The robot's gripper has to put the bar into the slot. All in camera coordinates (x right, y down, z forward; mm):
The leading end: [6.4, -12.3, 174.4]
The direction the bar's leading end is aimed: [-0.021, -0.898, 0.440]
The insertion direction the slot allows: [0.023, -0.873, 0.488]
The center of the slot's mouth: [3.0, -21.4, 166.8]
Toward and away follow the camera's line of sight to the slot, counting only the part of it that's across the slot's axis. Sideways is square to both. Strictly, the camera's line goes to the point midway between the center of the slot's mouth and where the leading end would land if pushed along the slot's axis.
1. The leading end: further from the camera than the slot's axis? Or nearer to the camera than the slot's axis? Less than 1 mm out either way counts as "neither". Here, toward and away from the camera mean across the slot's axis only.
further
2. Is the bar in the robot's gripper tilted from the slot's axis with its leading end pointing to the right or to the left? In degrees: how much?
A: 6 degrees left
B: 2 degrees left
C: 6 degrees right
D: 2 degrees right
B
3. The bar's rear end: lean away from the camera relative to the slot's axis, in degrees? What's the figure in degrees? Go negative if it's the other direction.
3
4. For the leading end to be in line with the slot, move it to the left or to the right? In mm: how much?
left, 3.3 mm
